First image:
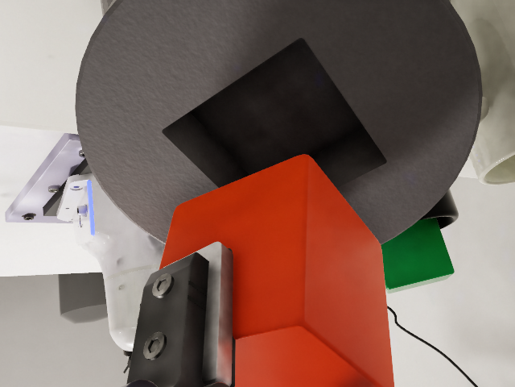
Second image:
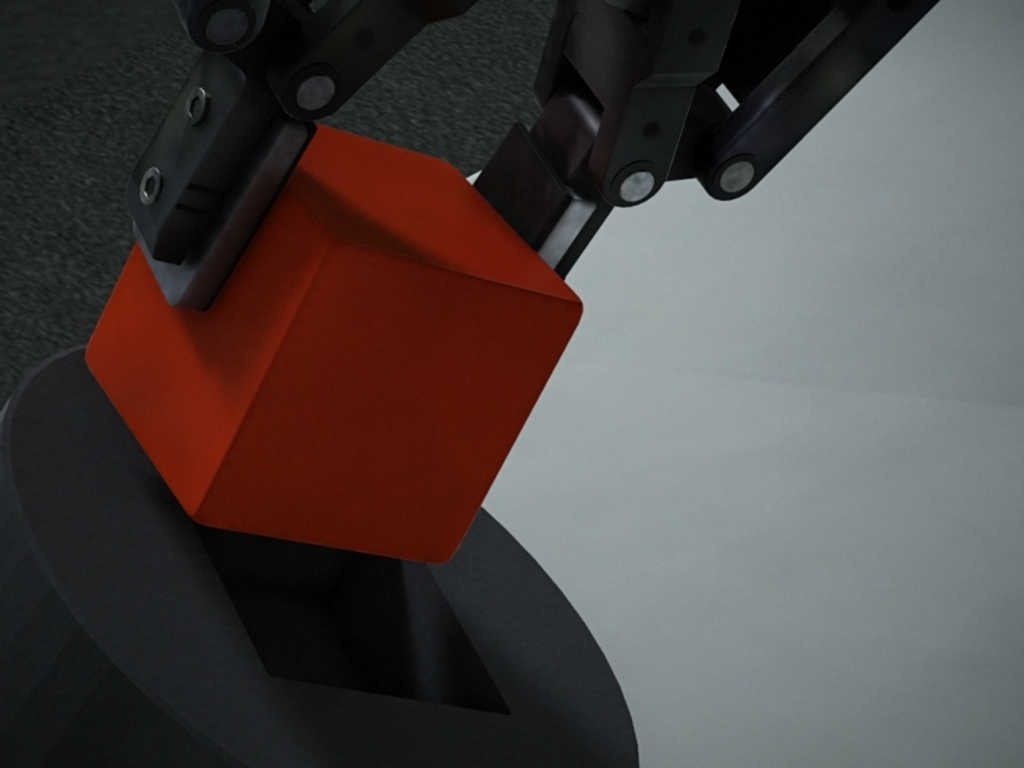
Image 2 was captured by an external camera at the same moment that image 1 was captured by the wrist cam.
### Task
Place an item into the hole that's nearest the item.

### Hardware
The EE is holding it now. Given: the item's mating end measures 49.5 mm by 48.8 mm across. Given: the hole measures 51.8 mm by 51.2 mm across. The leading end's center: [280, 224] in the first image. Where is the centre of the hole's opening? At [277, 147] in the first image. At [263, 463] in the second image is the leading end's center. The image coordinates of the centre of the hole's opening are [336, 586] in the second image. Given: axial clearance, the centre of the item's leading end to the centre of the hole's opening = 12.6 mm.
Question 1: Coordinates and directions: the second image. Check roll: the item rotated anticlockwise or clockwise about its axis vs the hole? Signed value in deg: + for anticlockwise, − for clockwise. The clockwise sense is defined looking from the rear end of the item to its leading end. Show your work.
Across its leading end, its midline runs from [133, 438] to [384, 485]
Matched to the hole, that would run from [135, 441] to [382, 483]
So it's rolled about 2° clockwise
Final answer: -2

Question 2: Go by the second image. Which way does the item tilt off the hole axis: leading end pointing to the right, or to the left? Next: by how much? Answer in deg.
right, 8 deg

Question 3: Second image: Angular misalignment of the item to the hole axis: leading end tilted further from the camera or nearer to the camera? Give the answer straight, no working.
nearer

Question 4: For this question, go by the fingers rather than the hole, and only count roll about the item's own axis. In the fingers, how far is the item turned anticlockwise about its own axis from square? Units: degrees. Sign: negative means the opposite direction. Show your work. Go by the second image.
Across its leading end, its midline runs from [133, 438] to [384, 485]
Square in the fingers, that would run from [133, 438] to [384, 486]
So it's rolled about 0°
Final answer: 0

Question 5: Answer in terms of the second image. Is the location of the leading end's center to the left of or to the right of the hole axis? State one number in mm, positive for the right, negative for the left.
-21.5
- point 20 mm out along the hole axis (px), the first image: [279, 189]
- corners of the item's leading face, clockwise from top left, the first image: [174, 205], [307, 149], [382, 244], [261, 278]
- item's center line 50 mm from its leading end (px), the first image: [269, 380]
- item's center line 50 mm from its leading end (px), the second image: [398, 199]
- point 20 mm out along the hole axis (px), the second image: [401, 498]
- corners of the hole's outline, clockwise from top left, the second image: [158, 455], [394, 507], [513, 715], [268, 676]
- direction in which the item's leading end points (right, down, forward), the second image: [-0.45, 0.83, 0.32]
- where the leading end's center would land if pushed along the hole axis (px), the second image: [223, 519]
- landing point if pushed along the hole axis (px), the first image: [279, 198]

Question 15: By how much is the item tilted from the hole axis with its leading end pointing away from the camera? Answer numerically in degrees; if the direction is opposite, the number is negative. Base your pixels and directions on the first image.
-7

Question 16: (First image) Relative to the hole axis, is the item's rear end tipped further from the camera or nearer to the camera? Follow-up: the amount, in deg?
further, 7 deg
